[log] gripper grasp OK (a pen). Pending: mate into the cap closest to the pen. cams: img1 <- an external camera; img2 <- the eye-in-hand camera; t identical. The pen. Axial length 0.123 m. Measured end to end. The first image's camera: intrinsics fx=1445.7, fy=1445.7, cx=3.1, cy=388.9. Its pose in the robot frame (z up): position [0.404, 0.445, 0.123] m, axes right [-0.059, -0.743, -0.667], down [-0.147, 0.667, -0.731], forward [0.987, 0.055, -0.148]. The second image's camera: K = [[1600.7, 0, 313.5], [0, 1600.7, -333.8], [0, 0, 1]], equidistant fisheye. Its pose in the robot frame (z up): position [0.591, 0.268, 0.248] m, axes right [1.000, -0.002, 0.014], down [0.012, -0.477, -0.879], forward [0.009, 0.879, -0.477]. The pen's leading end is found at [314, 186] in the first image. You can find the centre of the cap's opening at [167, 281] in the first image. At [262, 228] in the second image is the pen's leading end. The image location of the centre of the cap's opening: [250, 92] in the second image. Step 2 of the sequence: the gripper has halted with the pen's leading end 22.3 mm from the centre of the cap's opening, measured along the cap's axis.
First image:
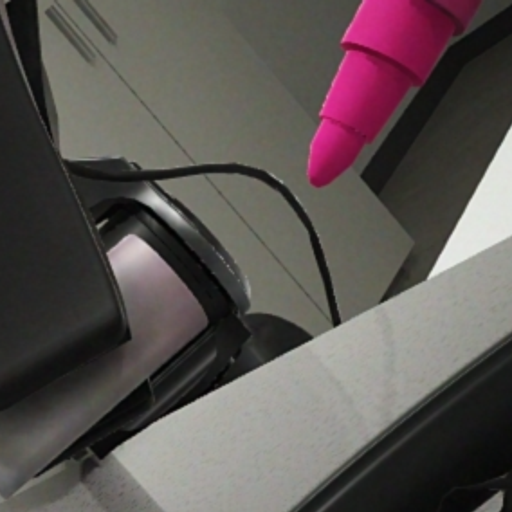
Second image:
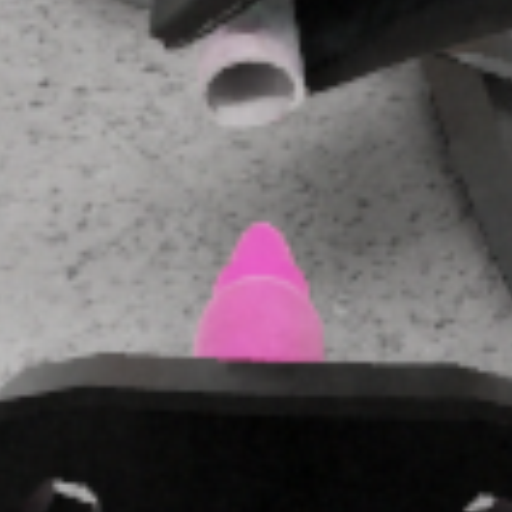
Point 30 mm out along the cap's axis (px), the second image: [269, 260]
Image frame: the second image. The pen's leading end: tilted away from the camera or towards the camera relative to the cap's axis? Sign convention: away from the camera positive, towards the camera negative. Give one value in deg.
23
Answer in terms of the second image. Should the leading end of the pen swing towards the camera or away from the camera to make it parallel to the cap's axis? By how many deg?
Towards, 23 degrees
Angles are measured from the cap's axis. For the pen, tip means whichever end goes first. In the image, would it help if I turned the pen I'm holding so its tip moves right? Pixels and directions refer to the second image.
No
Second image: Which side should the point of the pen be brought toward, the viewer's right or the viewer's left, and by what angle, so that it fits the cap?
The viewer's left, 4°
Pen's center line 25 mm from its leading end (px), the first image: [412, 9]
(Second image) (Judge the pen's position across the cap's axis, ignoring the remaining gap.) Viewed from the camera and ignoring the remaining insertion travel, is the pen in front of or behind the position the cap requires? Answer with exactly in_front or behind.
behind
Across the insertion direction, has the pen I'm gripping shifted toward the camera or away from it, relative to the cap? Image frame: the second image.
It has shifted away from the camera.
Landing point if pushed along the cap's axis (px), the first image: [182, 299]
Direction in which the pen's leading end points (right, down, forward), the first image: [-0.47, 0.88, 0.09]
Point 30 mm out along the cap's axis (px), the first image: [344, 129]
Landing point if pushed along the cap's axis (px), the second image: [248, 106]
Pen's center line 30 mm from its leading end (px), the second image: [259, 352]
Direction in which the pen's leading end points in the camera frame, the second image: [-0.02, -0.15, 0.99]
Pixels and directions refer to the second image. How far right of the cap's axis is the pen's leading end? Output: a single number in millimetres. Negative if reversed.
-0.4
